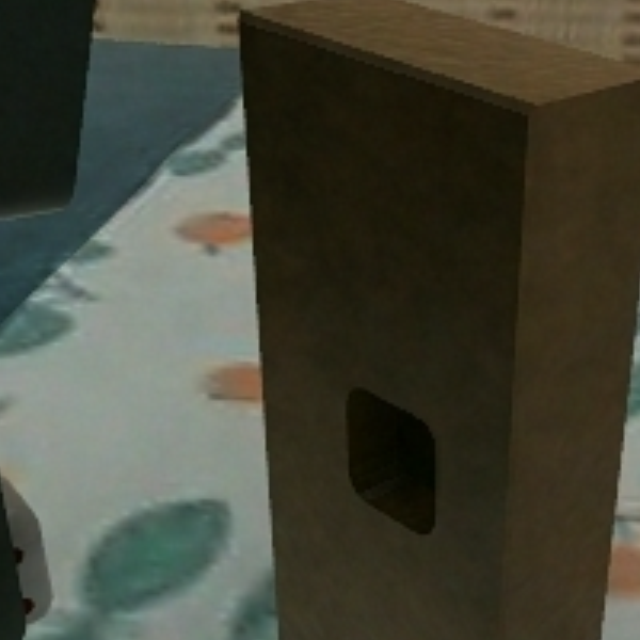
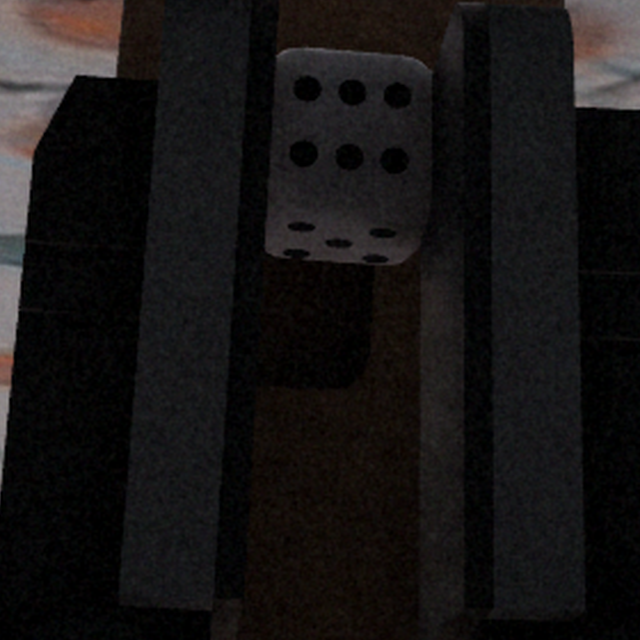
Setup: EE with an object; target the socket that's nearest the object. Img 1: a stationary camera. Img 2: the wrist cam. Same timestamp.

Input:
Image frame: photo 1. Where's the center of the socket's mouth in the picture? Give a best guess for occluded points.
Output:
(390, 462)
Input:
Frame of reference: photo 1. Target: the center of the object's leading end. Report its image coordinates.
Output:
(33, 538)
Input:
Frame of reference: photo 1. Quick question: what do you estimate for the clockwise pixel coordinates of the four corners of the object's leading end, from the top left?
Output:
(1, 457), (45, 513), (65, 620), (22, 561)
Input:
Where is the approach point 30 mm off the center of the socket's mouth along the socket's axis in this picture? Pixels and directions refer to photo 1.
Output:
(148, 570)
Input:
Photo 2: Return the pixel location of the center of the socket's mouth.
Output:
(290, 307)
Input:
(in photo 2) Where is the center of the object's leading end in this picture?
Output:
(336, 189)
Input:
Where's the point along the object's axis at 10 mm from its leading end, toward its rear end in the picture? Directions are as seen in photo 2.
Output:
(348, 136)
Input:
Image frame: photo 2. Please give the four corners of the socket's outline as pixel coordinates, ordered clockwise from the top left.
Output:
(215, 228), (376, 232), (367, 390), (201, 384)
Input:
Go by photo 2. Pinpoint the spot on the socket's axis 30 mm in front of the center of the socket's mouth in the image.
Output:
(245, 183)
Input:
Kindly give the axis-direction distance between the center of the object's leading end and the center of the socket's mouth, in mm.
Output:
36.9
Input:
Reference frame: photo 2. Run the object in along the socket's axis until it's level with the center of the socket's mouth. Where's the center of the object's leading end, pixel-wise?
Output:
(375, 342)
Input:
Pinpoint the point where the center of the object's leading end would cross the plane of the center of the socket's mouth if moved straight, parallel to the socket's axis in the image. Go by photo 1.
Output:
(344, 412)
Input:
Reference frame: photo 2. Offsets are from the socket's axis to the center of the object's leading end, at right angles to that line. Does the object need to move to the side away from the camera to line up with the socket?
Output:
Yes
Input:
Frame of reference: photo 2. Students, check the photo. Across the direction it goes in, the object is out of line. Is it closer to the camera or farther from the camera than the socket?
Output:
Closer
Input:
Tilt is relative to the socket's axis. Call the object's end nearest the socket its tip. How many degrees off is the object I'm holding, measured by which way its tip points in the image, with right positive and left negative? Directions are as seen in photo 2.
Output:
-9°
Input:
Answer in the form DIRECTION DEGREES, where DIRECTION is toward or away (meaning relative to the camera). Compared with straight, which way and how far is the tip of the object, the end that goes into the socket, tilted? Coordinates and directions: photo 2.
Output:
away 3
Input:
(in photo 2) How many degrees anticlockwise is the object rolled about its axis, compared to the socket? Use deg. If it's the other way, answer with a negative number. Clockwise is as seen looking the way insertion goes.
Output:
+1
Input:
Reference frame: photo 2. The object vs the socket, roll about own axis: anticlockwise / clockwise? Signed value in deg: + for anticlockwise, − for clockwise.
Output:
+1
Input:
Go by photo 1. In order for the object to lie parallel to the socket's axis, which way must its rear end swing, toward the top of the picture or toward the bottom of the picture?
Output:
down
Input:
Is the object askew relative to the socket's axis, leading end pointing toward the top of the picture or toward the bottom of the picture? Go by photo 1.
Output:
down
